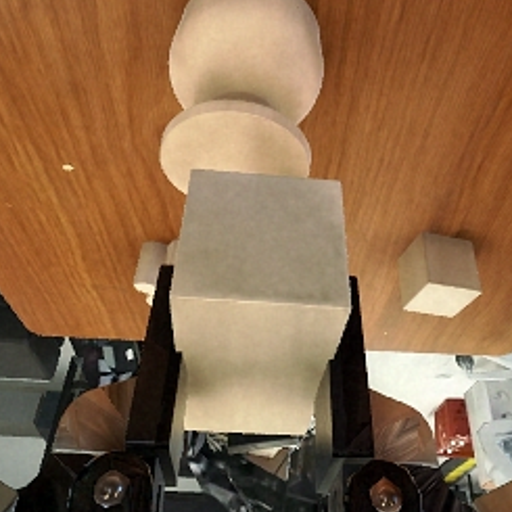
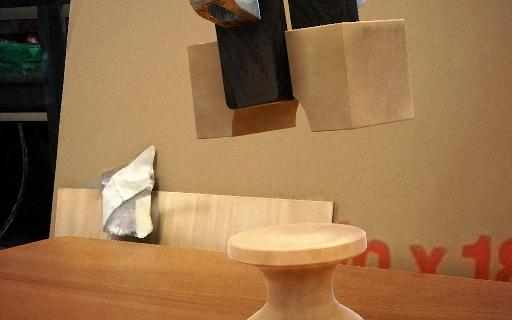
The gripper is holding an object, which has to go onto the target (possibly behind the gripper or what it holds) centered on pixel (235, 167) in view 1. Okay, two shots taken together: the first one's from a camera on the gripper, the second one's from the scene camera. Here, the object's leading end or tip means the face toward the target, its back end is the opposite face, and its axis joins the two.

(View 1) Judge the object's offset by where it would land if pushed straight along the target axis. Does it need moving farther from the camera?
Yes.

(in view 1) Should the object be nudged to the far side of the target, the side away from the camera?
Yes

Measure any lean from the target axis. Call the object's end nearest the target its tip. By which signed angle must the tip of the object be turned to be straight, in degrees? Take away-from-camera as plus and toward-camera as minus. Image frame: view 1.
-4°

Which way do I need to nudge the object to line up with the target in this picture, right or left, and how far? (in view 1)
Left, 8.0 mm

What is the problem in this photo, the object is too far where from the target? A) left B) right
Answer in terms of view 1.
B

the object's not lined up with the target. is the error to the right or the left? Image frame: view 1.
to the right
